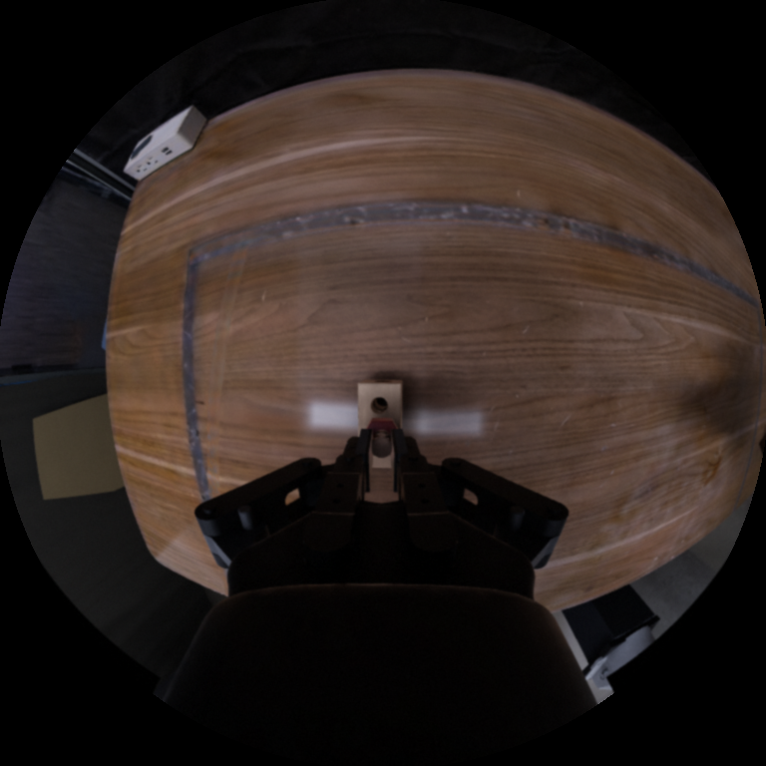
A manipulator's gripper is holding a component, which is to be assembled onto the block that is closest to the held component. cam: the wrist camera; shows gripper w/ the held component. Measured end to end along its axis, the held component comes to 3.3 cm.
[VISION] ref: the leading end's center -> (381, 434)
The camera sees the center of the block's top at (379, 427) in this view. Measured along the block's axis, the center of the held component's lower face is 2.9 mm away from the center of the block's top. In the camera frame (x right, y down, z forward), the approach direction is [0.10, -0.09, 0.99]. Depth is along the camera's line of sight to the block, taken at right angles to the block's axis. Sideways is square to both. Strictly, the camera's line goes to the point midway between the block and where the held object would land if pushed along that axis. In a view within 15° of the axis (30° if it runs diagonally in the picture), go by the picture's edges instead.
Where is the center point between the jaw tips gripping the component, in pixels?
(381, 448)
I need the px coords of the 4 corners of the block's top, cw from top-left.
(357, 382), (401, 382), (400, 468), (358, 467)
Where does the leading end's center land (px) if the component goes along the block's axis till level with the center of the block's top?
(382, 432)
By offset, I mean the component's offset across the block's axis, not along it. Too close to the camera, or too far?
Too far.
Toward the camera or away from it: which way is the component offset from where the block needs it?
Away
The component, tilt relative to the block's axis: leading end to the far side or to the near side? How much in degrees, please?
Far side, 3.7°
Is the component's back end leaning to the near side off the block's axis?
Yes
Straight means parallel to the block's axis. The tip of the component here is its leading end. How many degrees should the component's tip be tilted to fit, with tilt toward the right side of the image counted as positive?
4.5°
